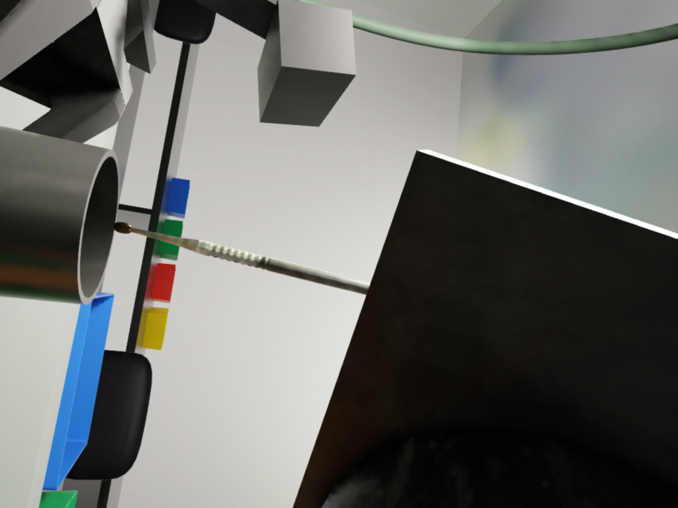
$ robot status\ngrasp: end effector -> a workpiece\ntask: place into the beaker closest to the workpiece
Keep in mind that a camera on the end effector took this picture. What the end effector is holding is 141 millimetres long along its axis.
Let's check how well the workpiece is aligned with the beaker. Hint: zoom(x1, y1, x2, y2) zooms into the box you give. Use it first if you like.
zoom(0, 30, 330, 360)
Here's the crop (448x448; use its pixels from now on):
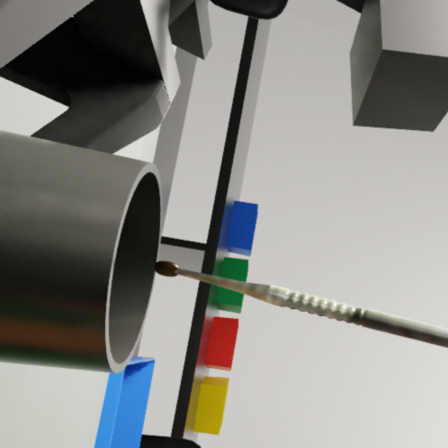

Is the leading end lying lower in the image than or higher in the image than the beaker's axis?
Higher

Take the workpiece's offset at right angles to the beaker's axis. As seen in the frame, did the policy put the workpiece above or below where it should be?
Above

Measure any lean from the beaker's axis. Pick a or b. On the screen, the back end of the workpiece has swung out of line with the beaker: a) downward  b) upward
a

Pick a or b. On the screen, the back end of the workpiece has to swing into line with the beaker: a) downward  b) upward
b

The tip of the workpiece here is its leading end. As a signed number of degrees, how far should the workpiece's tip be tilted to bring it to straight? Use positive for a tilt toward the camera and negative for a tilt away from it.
+10.4°

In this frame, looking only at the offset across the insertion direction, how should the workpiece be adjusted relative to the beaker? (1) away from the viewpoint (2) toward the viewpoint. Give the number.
1

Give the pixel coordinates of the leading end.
x=154, y=266

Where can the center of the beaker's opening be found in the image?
x=137, y=268

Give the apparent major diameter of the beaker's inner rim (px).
194 px

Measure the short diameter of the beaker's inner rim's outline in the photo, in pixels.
42 px

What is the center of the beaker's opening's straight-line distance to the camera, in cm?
14.9 cm

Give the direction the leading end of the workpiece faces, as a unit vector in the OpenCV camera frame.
[-0.96, -0.25, -0.12]

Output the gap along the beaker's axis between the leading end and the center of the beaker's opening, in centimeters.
0.40 cm

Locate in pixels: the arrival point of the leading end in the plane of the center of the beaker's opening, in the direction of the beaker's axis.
x=134, y=262

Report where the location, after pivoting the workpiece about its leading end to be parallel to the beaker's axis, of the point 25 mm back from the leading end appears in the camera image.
x=275, y=285

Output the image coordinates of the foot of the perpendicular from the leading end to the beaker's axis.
x=157, y=271
